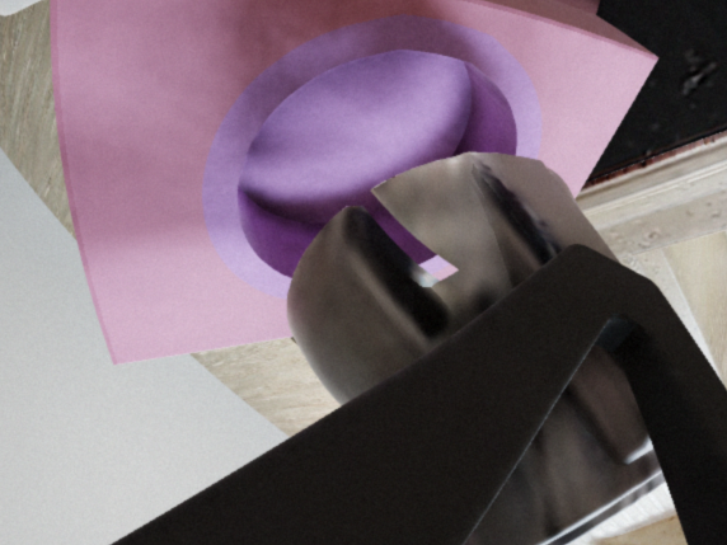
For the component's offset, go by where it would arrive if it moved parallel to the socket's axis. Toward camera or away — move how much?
4.4 mm toward the camera.
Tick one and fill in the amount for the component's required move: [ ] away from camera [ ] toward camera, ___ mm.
Toward camera, 4.4 mm
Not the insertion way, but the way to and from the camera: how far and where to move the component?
4.4 mm closer to the camera
